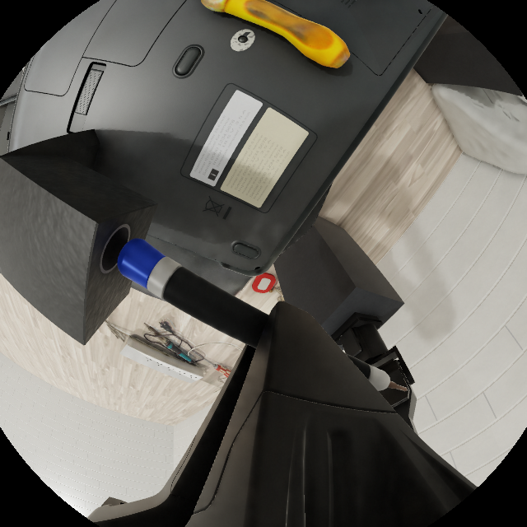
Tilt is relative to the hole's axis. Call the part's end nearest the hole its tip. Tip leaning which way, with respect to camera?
Away from the camera.
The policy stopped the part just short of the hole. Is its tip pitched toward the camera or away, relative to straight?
Its tip is pitched away from the camera.
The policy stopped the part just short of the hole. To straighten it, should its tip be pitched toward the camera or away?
Its tip should be pitched toward the camera.
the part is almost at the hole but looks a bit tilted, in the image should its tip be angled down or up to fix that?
its tip should be angled down.
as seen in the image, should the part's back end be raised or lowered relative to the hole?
it should be raised.
